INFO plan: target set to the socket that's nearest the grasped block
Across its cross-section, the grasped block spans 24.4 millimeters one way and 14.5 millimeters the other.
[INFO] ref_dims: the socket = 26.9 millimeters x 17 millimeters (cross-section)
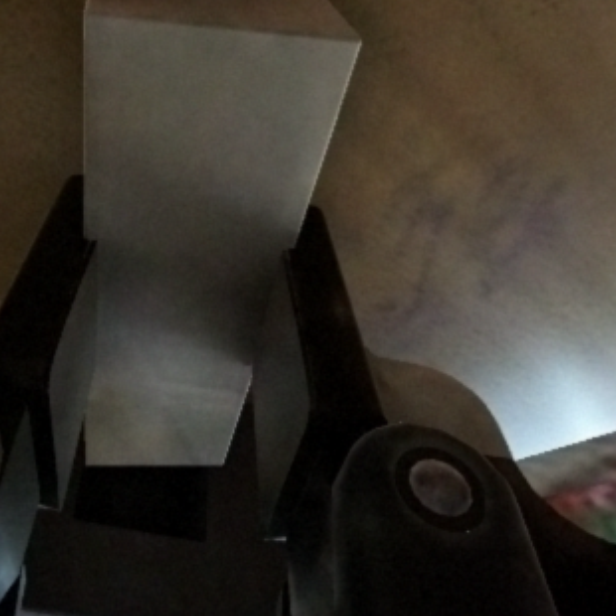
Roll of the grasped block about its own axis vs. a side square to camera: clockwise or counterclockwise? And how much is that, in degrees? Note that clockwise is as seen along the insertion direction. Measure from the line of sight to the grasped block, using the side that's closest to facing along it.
Counterclockwise, 9 deg

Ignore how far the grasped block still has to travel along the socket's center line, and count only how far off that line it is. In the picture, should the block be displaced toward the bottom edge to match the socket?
Yes

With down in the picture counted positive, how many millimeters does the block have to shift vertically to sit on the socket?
4 mm

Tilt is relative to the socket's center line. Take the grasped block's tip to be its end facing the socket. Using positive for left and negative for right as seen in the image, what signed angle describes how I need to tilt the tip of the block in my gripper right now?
11°

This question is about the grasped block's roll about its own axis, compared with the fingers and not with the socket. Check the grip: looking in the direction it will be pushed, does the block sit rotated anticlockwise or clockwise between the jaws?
It sits rotated anticlockwise between the jaws.

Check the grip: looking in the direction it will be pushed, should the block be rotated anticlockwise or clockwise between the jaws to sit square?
It should be rotated clockwise between the jaws.

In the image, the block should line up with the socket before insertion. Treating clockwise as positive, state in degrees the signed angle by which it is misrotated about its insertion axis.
-7°

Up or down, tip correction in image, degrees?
Up 5°

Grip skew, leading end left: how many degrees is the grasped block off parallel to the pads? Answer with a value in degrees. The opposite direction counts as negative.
1

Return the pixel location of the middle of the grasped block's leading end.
(154, 430)

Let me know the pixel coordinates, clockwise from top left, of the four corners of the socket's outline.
(89, 435), (208, 460), (206, 543), (72, 518)

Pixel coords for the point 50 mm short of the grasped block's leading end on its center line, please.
(187, 210)

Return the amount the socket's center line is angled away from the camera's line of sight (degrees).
25 deg

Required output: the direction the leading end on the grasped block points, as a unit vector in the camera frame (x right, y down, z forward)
[-0.11, 0.74, 0.66]

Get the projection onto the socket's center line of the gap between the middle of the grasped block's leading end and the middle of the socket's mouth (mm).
18 mm

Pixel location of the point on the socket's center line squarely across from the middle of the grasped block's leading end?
(170, 451)

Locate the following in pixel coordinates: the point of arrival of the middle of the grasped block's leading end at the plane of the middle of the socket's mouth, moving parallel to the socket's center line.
(131, 468)

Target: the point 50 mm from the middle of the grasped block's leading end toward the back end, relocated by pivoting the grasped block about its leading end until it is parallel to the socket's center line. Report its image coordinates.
(263, 246)
